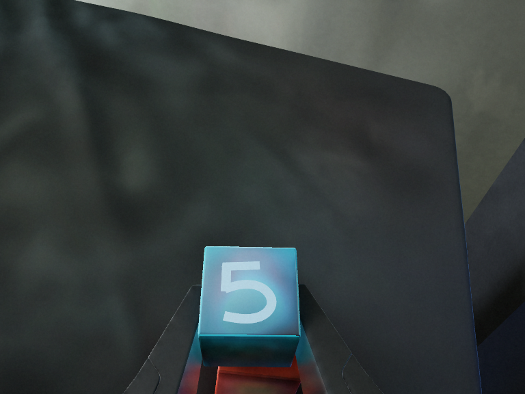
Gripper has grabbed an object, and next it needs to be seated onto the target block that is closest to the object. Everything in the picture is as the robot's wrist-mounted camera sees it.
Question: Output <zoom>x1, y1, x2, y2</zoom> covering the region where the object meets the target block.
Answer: <zoom>160, 204, 350, 394</zoom>
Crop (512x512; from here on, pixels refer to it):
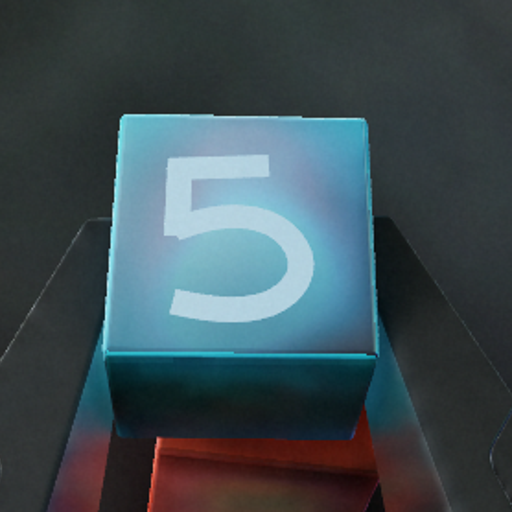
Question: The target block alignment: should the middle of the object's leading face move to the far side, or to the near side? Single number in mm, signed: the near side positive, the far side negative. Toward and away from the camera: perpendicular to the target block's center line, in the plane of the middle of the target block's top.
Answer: -1.4
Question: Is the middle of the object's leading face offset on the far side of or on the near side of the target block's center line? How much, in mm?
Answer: Near side, 1.4 mm
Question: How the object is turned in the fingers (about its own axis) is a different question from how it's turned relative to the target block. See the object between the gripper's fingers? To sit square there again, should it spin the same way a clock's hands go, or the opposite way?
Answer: It should spin the opposite way to a clock's hands, by 1.7°.
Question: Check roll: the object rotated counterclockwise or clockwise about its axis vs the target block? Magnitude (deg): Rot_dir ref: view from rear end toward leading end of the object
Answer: Counterclockwise, 4.4°
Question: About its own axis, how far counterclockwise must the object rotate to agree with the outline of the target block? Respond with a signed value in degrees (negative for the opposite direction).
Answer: -4.4
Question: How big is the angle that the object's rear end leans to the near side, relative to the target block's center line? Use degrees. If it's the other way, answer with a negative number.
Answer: 6.6
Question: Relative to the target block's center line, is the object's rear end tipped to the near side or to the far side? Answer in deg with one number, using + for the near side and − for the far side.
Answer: 6.6
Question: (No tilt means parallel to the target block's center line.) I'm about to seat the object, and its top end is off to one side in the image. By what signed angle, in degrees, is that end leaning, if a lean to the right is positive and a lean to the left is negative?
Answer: -3.0°
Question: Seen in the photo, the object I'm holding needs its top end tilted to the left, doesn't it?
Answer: No
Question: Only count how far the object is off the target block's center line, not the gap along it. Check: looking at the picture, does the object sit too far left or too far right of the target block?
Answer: Too far left
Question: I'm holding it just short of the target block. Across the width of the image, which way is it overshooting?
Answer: To the left.
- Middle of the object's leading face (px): (237, 325)
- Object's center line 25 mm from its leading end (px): (242, 245)
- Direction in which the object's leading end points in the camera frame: [-0.05, 0.59, 0.81]
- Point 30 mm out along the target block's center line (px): (307, 245)
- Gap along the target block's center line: 8.6 mm
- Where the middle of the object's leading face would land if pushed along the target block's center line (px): (231, 355)
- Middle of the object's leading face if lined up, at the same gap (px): (284, 328)
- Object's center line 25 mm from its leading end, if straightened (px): (258, 227)
